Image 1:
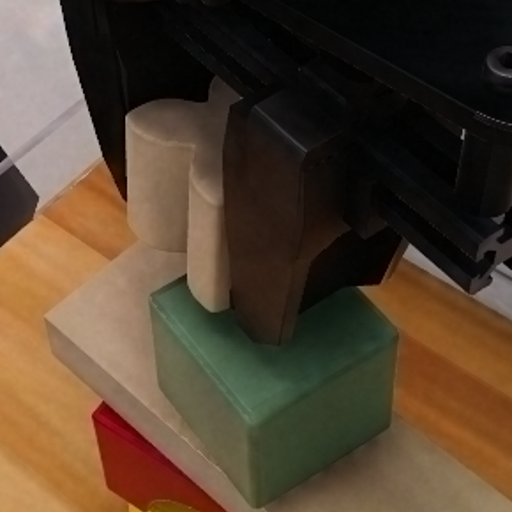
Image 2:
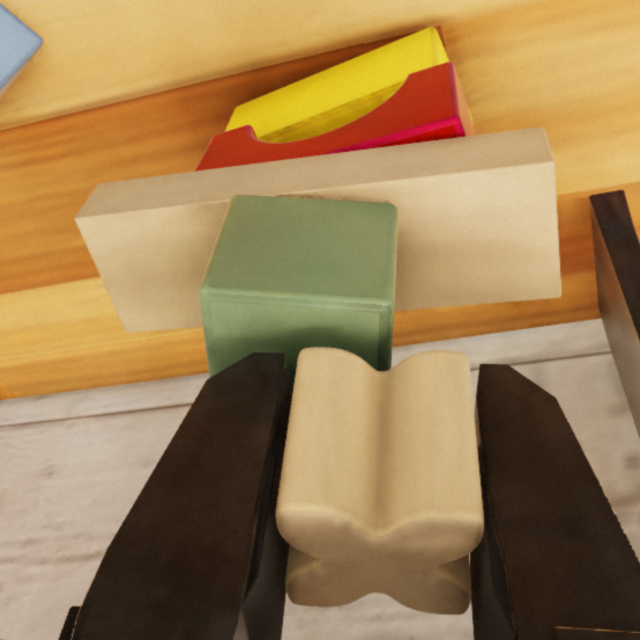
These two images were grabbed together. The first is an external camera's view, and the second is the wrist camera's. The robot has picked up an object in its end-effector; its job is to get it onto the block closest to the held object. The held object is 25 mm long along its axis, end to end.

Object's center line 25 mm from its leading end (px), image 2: x=377, y=567
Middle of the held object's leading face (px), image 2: x=382, y=399
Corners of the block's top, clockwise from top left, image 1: x=143, y=291, x=289, y=211, x=403, y=327, x=248, y=420
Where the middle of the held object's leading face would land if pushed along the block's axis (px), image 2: x=382, y=384
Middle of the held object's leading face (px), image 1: x=228, y=239
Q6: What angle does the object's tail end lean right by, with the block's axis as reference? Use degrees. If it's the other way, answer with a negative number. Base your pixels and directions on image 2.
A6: 1
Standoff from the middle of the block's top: 3.0 mm
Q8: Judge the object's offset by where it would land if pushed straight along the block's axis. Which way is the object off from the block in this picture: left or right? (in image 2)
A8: right
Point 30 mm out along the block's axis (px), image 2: x=262, y=556
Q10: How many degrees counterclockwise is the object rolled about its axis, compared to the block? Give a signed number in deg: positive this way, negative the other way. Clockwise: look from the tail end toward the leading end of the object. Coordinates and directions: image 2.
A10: 1
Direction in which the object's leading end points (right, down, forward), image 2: [0.08, -0.60, 0.79]
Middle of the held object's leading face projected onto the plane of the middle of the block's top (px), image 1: x=228, y=251
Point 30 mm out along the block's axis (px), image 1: x=270, y=183
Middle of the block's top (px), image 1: x=270, y=309
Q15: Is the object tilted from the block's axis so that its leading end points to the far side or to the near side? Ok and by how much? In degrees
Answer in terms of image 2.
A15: Near side, 5°
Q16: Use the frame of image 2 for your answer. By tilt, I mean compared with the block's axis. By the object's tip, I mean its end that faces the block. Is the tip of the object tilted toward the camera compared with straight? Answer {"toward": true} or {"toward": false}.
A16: {"toward": true}
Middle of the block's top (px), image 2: x=297, y=372
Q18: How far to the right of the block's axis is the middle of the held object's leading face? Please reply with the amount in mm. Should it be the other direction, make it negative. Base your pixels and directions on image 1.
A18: -6.5
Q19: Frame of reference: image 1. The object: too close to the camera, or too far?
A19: Too far
